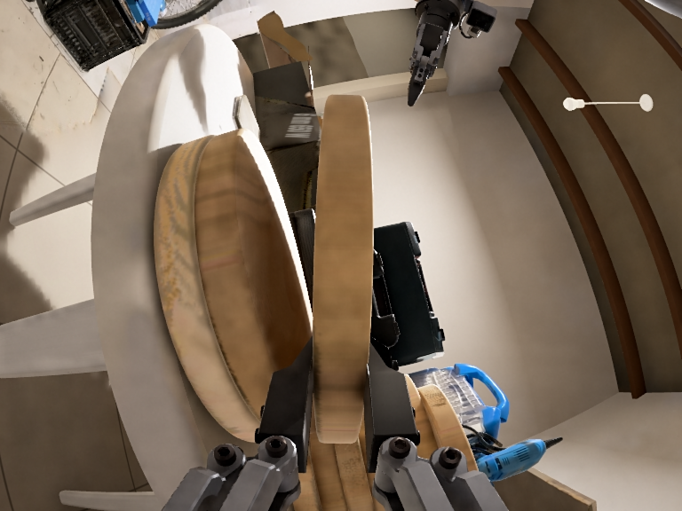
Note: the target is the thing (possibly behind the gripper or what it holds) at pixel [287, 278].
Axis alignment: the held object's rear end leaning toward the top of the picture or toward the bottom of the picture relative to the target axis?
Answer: down
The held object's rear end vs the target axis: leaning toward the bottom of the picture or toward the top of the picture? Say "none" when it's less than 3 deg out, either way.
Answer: down
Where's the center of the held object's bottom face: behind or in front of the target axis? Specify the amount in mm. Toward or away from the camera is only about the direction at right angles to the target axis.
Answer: Hard to tell from this view: probably between 22 mm in front and 4 mm in front. I'd look again from closer, or from another side.
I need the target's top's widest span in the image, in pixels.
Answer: 311 px
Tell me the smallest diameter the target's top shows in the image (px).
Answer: 58 px
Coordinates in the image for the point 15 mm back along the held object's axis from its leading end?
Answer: (349, 269)
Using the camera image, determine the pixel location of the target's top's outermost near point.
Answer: (247, 287)
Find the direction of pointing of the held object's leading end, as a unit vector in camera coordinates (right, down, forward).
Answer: [-1.00, -0.03, -0.01]
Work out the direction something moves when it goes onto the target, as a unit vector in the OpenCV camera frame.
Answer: [-0.97, 0.23, -0.01]
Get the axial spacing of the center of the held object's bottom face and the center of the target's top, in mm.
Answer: 27 mm
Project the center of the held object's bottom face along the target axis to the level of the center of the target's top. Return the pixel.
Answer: (282, 278)
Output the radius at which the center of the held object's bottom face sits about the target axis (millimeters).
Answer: 20 mm
